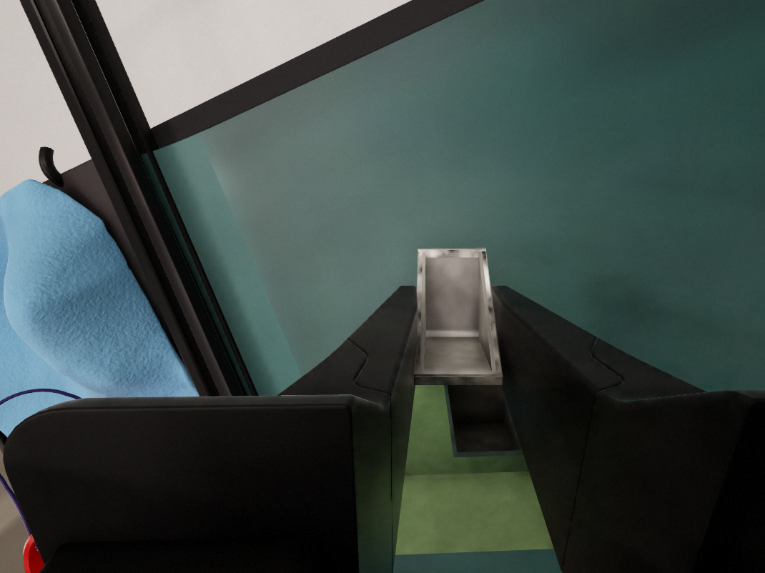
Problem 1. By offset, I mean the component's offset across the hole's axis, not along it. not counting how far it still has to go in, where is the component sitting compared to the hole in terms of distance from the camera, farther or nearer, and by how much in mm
nearer, 15.8 mm
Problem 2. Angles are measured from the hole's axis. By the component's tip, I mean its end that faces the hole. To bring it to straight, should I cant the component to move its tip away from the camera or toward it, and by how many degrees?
Tip away from the camera, 12°
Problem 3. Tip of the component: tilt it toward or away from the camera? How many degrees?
Away, 12°
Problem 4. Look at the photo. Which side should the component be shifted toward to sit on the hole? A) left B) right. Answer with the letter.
B
